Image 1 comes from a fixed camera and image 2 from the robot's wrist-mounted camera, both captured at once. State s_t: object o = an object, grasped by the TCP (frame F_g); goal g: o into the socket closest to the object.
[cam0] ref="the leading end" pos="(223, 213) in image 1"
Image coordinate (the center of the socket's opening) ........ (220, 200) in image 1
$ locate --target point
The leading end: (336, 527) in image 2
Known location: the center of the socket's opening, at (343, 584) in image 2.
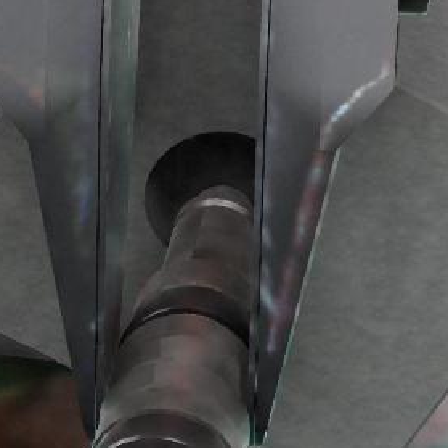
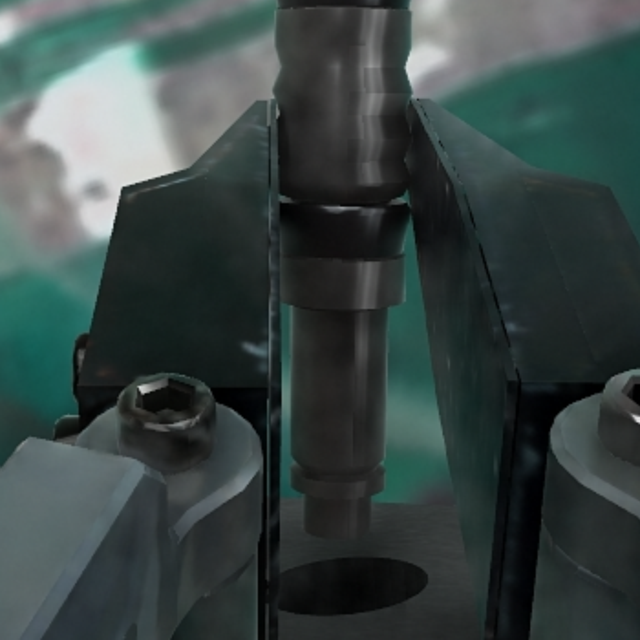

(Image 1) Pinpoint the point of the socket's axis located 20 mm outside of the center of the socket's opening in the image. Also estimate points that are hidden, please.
(222, 293)
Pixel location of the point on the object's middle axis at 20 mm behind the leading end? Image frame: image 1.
(202, 303)
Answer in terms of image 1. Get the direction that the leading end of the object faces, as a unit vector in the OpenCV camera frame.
[0.04, -0.46, 0.89]
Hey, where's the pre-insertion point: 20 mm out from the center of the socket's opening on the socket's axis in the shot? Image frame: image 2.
(323, 386)
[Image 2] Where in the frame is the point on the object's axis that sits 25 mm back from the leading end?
(339, 278)
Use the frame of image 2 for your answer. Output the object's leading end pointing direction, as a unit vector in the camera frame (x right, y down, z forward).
[-0.01, 1.00, 0.03]
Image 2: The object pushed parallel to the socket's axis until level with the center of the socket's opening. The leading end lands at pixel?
(343, 590)
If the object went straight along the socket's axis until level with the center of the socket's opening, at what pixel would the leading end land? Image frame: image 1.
(222, 186)
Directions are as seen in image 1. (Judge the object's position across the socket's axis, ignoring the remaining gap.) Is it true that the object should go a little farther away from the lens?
Yes
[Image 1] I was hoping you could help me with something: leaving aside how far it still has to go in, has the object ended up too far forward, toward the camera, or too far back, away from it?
forward
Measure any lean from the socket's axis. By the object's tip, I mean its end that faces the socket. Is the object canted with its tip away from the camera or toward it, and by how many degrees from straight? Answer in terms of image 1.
Tip away from the camera, 3°
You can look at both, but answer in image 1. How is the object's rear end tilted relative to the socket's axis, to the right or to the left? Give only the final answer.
left
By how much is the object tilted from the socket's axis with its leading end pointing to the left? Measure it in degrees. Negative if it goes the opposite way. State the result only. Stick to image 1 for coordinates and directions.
-6
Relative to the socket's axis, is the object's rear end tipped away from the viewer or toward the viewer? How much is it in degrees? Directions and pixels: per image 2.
2 degrees toward
